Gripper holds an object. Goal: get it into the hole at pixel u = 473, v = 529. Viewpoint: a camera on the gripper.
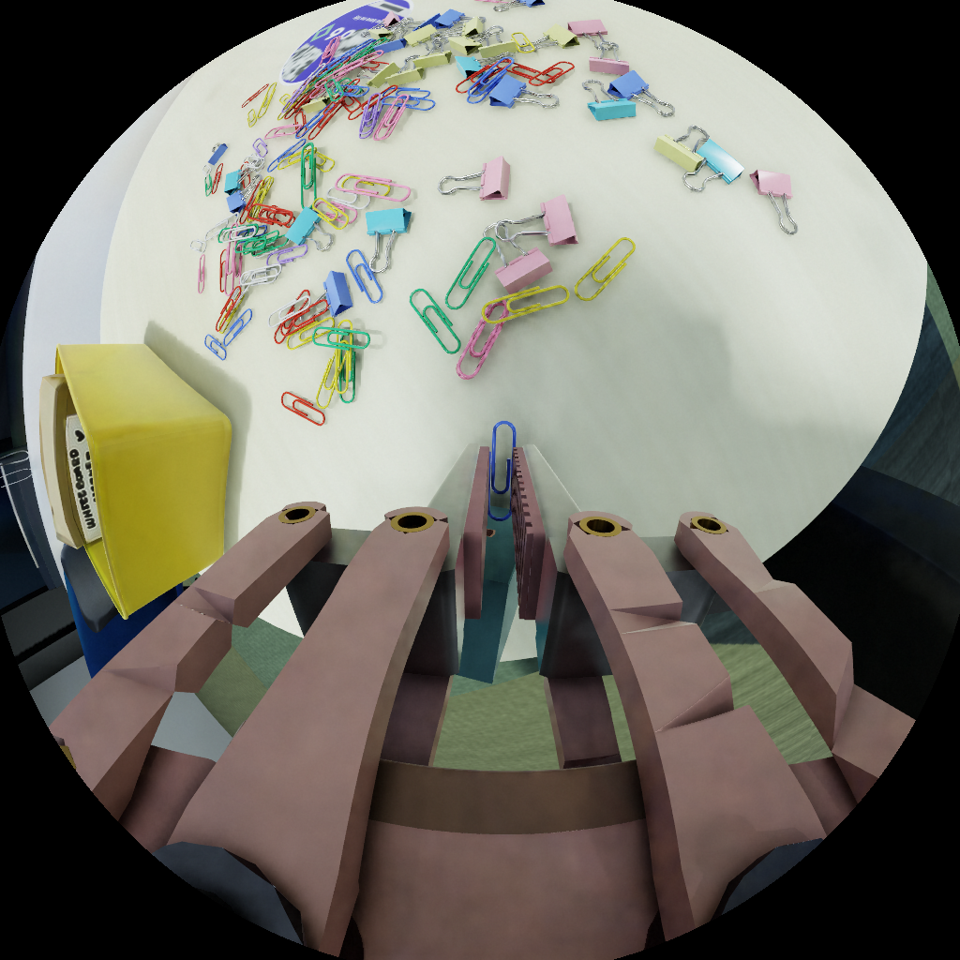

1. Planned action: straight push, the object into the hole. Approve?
Not yet. Swing the object's back end 4° right, pivoting on its leading end. Twist it 10° clockwise, as seen from its back end. Move the object 8 mm left. Then guide it straight in.
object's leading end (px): (499, 521)
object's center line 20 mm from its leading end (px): (501, 463)
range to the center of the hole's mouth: 11.7 cm
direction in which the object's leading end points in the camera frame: [-0.01, 0.96, 0.28]
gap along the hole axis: 4 mm
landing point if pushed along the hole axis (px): (497, 532)
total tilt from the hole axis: 5°
